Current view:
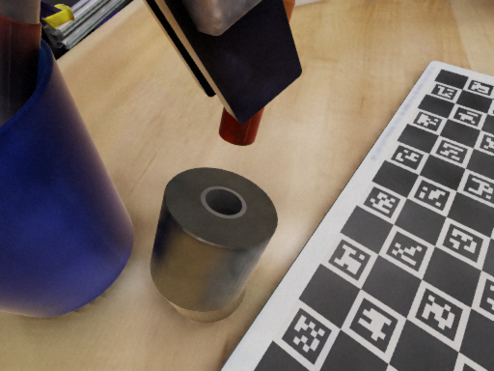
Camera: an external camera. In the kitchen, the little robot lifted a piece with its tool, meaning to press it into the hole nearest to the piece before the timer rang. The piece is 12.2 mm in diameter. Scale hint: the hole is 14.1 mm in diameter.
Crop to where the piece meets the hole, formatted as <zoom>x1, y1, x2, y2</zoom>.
<zoom>160, 90, 290, 220</zoom>
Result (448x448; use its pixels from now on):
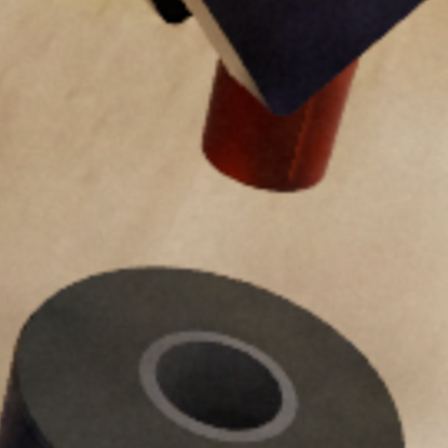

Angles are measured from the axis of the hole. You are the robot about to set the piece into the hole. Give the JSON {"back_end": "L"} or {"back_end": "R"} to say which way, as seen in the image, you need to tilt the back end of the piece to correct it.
{"back_end": "R"}

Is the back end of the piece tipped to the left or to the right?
left

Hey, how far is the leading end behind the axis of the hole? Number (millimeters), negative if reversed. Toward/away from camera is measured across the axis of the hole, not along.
2.9

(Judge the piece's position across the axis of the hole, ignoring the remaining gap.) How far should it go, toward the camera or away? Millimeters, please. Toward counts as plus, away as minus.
+2.9 mm
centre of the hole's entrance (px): [219, 383]
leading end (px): [262, 161]
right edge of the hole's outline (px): [282, 405]
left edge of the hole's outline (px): [156, 361]
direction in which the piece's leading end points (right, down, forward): [-0.24, 0.78, 0.58]
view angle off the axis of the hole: 52 deg
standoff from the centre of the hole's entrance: 24.7 mm
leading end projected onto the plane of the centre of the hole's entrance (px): [195, 357]
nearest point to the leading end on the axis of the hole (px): [292, 187]
